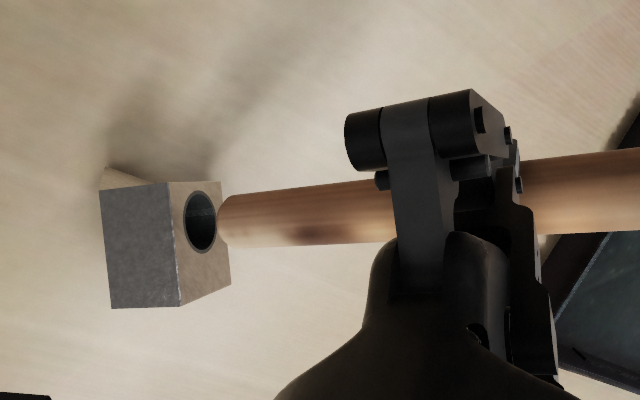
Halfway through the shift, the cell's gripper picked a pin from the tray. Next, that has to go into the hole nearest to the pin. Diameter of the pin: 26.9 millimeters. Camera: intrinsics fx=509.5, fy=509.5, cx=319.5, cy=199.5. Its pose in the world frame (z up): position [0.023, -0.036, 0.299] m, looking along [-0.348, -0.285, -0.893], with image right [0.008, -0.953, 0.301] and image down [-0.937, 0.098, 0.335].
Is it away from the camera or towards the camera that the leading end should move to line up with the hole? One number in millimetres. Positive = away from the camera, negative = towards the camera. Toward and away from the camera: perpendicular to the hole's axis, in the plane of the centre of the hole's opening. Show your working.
Leading end at (231, 222), hole at (201, 221)
Gap along the axis ≈ 17.3 mm
Pushed straight in, it lands at (200, 225)
Its miss has a component of 0.4 px towards the camera
Scale that way ≈ 1.05 px/mm
Offset = 0.4 / 1.05 = 0.4 mm
So: 0.4
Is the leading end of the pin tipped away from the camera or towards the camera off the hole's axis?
Away
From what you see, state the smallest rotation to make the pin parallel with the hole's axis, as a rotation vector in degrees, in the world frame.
[12, 0, -5]
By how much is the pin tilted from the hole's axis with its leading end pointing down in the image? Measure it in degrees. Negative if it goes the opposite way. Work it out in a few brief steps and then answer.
Leading end at (231, 222)
50 mm back along its center line: (316, 215)
If it were straight, that would be at (326, 213)
The difference has a component of 0.4 px down in the image
At about 2.18 px/mm, that's 0.4 / 2.18 = 0.2 mm
Its back end leans asin(0.2 / 50) = 0° that way
So: 0
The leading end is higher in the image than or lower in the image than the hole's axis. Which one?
Lower
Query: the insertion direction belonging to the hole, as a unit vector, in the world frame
[-0.20, 0.82, -0.53]
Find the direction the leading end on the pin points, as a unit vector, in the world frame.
[-0.26, 0.68, -0.68]
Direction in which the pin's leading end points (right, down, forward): [-0.86, 0.09, 0.51]
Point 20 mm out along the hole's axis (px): (236, 218)
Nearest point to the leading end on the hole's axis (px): (231, 219)
